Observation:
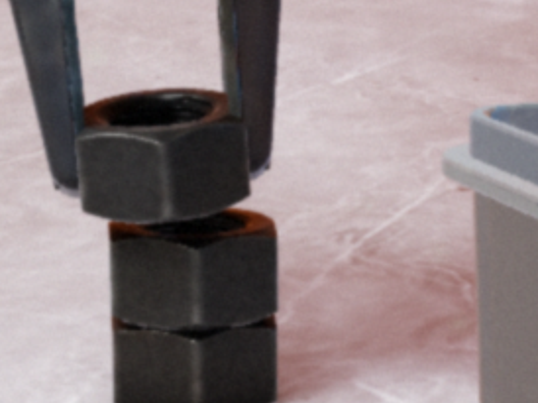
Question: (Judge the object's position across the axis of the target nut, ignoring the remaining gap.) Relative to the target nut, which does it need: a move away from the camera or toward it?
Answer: away
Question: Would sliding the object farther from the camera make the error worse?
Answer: No
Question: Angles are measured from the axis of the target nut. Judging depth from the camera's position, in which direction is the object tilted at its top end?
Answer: Toward the camera's position
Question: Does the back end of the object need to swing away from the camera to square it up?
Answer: Yes
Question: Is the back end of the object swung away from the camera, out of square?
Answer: No
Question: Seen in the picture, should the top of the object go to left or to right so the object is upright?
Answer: right
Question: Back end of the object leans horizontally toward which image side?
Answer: Left
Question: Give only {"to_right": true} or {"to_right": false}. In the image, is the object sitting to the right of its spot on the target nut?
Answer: {"to_right": false}
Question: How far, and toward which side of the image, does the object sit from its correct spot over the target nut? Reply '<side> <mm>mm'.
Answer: left 4mm
